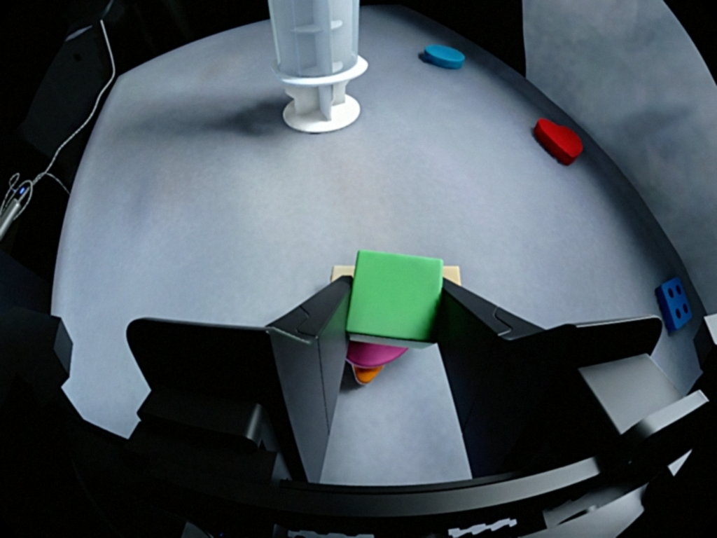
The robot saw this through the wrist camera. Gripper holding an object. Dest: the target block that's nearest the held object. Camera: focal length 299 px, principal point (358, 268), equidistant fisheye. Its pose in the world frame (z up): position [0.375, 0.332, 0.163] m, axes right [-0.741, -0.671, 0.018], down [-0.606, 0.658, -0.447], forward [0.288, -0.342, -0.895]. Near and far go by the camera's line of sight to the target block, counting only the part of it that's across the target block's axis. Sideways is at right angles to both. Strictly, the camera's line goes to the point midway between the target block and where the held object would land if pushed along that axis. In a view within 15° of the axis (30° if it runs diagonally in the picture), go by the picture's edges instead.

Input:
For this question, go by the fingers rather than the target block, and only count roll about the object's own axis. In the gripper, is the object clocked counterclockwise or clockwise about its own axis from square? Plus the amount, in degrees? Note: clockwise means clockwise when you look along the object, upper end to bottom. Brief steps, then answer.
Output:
Across its bottom, its midline runs from (354, 305) to (426, 315)
Square in the fingers, that would run from (353, 310) to (427, 310)
So it's rolled about 7° clockwise
Final answer: 7 deg clockwise
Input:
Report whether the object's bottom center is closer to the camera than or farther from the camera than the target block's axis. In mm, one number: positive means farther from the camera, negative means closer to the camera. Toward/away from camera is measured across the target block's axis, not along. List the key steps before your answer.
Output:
Bottom at (390, 310), target block at (397, 288)
Gap along the axis ≈ 3.7 mm
Pushed straight on, it lands at (389, 313)
Its miss has a component of 26.0 px closer to the camera
Scale that way ≈ 2.22 px/mm
Offset = 26.0 / 2.22 = 11.7 mm
Final answer: -11.7
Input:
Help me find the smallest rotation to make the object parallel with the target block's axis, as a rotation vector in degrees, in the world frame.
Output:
[7, 3, 0]
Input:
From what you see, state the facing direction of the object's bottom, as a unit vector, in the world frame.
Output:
[0.04, -0.13, -0.99]
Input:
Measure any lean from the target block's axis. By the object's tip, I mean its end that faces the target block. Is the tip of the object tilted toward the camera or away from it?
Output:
away
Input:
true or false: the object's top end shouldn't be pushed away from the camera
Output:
false
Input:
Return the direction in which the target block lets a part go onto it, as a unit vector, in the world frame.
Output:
[0.00, 0.00, -1.00]
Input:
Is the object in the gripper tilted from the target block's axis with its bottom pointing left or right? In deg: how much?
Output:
0 deg
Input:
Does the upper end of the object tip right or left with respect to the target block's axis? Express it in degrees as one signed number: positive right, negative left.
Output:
0
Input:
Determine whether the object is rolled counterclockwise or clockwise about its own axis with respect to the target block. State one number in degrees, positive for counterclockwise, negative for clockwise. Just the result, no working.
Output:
-9
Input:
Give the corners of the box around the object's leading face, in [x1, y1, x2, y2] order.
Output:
[349, 272, 430, 349]
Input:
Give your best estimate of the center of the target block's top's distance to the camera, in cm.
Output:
12.8 cm
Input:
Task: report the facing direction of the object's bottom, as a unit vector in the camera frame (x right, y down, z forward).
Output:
[0.04, 0.33, 0.94]
